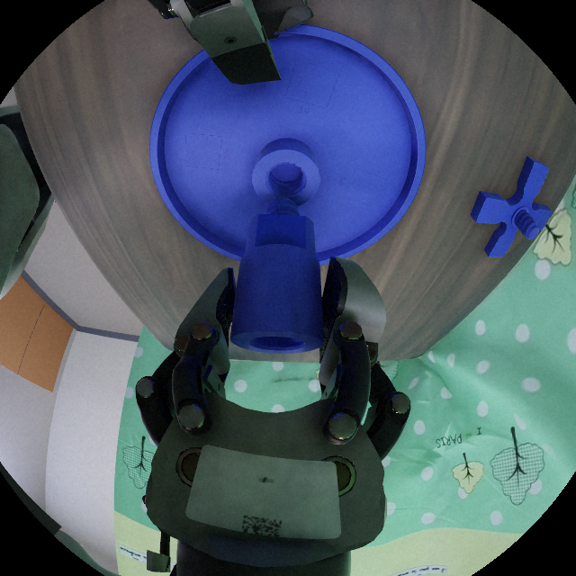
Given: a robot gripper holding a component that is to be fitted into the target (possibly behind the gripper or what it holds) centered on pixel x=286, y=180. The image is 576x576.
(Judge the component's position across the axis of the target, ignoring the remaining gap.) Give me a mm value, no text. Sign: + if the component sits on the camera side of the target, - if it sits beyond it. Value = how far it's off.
-17
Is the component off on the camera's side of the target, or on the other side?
the other side
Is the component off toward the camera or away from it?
away
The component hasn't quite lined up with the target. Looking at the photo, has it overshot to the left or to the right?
It has overshot to the left.
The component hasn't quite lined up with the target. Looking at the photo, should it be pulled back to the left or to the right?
It should be pulled back to the right.
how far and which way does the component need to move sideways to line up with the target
1 mm right
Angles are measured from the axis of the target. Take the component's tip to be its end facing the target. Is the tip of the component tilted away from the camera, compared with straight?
No
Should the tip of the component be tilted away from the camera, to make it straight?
Yes
